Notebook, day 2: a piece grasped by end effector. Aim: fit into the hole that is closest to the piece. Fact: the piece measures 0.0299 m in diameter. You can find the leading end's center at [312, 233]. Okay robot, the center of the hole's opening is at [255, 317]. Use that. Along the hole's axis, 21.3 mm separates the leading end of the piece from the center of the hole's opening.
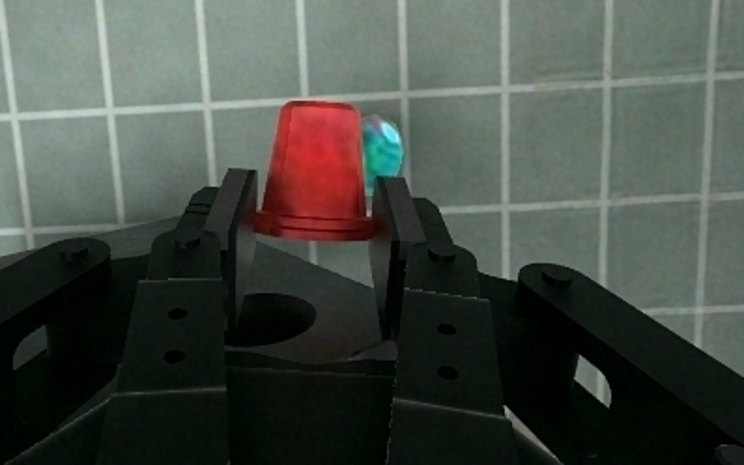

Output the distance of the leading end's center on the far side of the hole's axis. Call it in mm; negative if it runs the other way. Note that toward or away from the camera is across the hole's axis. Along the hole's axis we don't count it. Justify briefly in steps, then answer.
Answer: Leading end at [312, 233], hole at [255, 317]
Gap along the axis ≈ 21.3 mm
Pushed straight in, it lands at [317, 315]
Its miss has a component of 2.3 px closer to the camera
Scale that way ≈ 1.71 px/mm
Offset = 2.3 / 1.71 = 1.3 mm
Answer: -1.3

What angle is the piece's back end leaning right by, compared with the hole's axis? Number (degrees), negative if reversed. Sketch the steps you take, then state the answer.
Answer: Leading end at [312, 233]
30 mm back along its center line: [319, 110]
If it were straight, that would be at [305, 110]
The difference has a component of 15.7 px right
At about 4.16 px/mm, that's 15.7 / 4.16 = 3.8 mm
Its back end leans asin(3.8 / 30) = 7° that way, so its leading end points left
Answer: 7

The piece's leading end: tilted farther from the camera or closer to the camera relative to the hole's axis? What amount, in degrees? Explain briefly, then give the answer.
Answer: If it were straight, the piece would be seen about 73° from end-on
It's seen about 84° from end-on
Its back end leans 84 - 73 = 11° farther from the camera, so its leading end points closer to the camera
Answer: Closer, 11°
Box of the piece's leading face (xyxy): [250, 225, 374, 241]
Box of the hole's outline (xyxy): [192, 293, 316, 347]
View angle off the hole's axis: 66°
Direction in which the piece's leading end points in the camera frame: [-0.06, 1.00, -0.02]
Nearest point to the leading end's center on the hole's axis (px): [249, 235]
